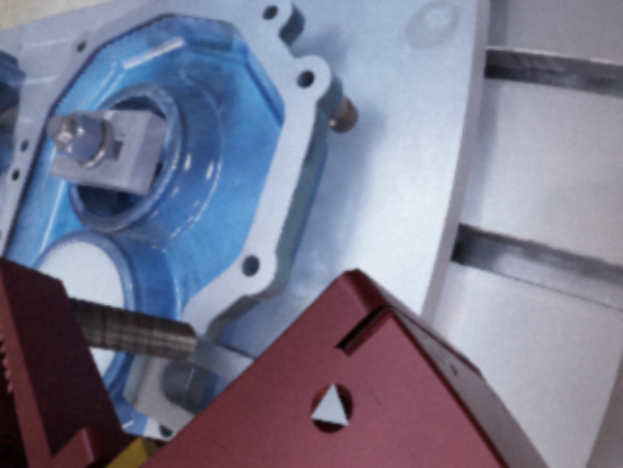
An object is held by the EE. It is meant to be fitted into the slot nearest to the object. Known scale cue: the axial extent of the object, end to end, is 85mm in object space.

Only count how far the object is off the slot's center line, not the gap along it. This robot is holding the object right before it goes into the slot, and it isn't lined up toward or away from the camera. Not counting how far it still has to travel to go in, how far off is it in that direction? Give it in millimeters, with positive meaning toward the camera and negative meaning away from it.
-6.2 mm
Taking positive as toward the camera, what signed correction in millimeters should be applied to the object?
+6.2 mm
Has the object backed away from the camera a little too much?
Yes
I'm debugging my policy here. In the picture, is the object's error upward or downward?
Upward
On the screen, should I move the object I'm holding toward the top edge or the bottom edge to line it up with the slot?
bottom
